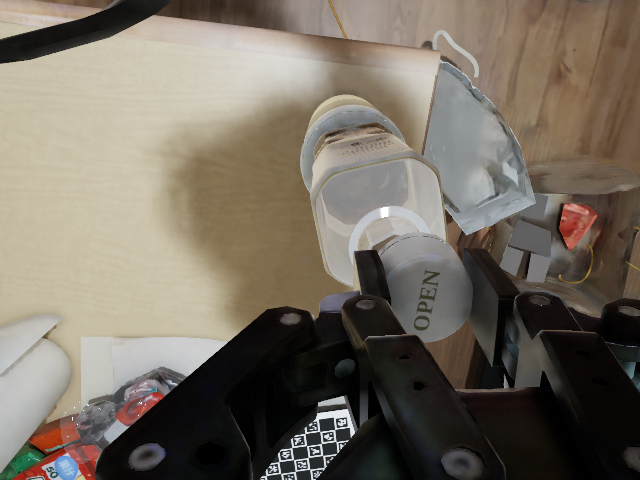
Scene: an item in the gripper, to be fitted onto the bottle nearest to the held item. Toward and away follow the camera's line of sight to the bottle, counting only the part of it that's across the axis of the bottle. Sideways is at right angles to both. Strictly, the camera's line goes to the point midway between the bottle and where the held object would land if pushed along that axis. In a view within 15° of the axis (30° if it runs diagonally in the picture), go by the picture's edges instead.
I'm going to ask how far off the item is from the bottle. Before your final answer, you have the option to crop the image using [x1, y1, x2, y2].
[320, 180, 490, 350]
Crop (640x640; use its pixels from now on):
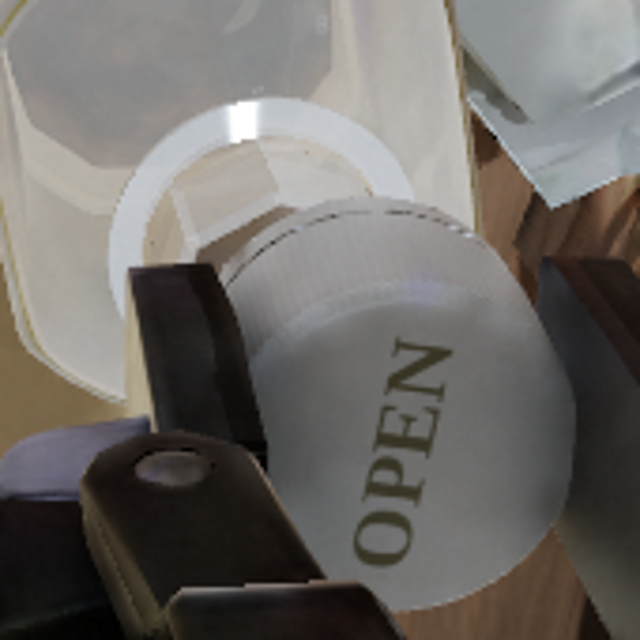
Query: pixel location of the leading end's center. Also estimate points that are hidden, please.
[359, 358]
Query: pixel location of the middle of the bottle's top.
[292, 318]
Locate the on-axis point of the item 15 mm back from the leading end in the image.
[388, 423]
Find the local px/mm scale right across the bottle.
10.6
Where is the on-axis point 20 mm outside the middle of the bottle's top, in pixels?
[327, 401]
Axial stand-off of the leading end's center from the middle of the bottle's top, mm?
6.5 mm
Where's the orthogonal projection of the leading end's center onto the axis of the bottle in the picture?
[303, 343]
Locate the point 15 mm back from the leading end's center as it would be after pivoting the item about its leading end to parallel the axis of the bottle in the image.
[390, 424]
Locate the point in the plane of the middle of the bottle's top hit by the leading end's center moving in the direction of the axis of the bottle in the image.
[346, 332]
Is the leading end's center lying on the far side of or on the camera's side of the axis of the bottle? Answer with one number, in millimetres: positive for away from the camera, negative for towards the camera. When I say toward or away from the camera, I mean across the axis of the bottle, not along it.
3.5
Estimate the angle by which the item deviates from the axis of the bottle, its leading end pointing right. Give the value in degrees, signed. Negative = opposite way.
0.4
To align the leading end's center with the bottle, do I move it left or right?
left
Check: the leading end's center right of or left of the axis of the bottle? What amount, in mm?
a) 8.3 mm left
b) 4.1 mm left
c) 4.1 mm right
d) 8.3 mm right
c
